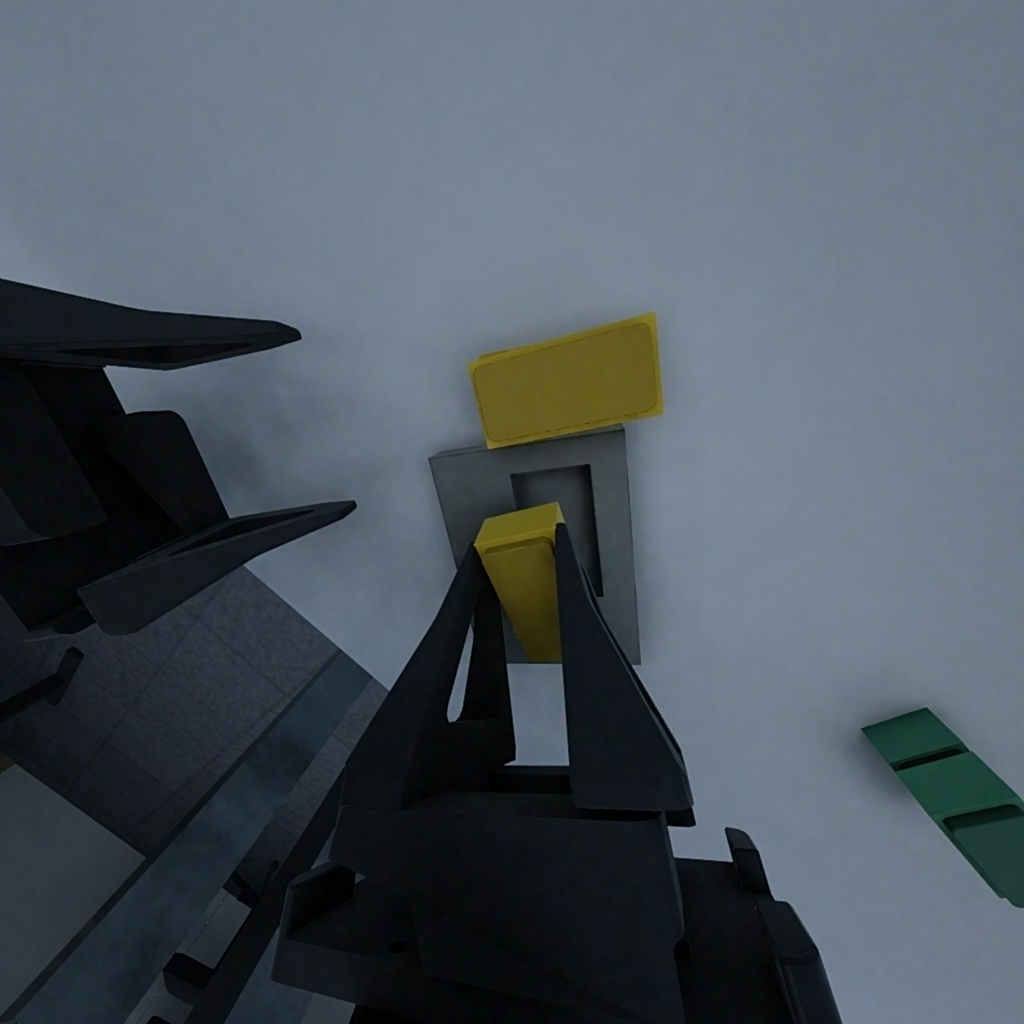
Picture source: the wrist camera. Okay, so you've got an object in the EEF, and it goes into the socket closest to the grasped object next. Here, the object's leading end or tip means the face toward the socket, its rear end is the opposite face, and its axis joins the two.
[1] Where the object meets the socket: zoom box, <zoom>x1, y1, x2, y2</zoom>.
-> <zoom>380, 430, 660, 710</zoom>
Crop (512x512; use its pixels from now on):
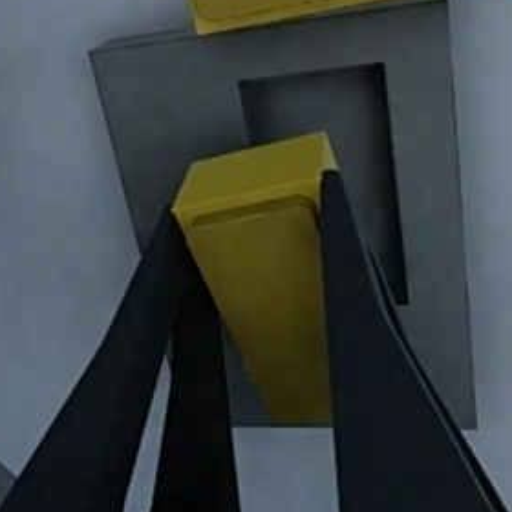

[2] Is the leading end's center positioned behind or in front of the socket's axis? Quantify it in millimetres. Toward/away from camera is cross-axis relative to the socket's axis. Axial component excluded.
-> 8.4 mm behind

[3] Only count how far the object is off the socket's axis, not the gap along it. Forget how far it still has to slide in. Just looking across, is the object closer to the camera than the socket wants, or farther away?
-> farther away

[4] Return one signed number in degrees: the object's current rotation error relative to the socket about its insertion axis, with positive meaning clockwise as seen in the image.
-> -8

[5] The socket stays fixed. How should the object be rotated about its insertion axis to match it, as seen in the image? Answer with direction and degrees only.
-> clockwise 8 degrees

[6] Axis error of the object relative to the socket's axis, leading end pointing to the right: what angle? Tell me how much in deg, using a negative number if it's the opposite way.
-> -3

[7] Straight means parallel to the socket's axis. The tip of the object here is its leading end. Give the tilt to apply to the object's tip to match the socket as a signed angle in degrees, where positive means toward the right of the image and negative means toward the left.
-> +3°

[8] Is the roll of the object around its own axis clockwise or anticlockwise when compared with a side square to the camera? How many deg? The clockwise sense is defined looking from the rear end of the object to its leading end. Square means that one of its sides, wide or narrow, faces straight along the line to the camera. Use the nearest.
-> 23° anticlockwise

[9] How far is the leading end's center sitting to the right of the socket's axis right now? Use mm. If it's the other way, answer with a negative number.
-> -3.7

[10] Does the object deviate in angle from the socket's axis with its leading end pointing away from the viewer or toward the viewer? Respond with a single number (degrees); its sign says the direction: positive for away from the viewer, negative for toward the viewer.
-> -8
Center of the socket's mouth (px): (326, 197)
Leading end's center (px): (299, 258)
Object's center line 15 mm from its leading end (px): (293, 300)
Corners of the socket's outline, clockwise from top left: (237, 80), (384, 61), (409, 305), (279, 309)
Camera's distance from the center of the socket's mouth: 16.9 cm
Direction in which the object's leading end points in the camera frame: [0.16, -0.49, 0.86]
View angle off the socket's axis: 25°
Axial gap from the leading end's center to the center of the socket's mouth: 19.2 mm
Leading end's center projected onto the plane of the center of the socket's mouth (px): (307, 221)
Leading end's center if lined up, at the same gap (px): (320, 231)
